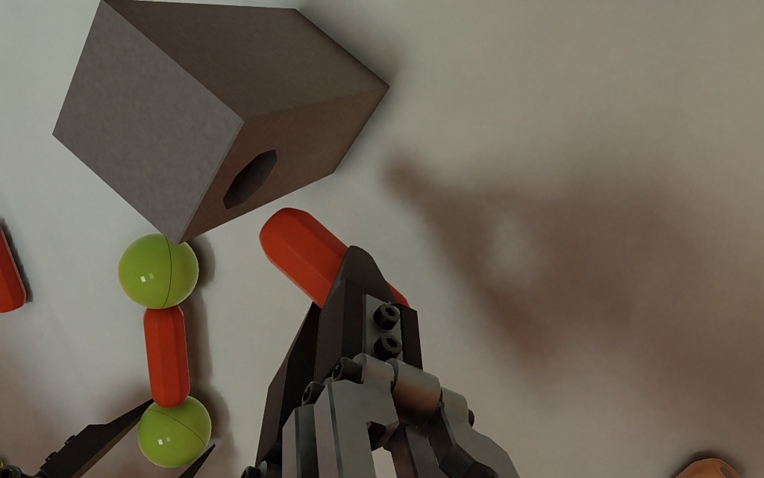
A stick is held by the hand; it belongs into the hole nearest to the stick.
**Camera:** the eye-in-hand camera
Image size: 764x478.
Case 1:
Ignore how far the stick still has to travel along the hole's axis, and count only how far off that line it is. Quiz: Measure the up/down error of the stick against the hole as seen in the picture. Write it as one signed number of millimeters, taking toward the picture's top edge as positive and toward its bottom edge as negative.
-5.3 mm
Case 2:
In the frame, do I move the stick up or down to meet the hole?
up
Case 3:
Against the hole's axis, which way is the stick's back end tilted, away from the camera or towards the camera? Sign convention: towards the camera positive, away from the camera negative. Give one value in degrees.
3.7
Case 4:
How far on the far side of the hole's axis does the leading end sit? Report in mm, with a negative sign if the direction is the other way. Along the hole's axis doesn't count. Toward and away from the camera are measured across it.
7.4
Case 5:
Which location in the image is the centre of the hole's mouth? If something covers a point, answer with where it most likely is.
(250, 179)
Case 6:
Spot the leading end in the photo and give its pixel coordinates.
(273, 223)
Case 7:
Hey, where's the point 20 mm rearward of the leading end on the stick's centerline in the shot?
(321, 266)
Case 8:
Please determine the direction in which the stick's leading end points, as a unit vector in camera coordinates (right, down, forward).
[-0.75, -0.64, 0.17]
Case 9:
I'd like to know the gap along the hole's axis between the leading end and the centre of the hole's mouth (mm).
11.6 mm
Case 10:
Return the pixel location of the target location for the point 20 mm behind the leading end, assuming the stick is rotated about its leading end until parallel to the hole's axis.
(323, 266)
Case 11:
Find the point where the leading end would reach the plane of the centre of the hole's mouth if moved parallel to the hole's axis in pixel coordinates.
(244, 198)
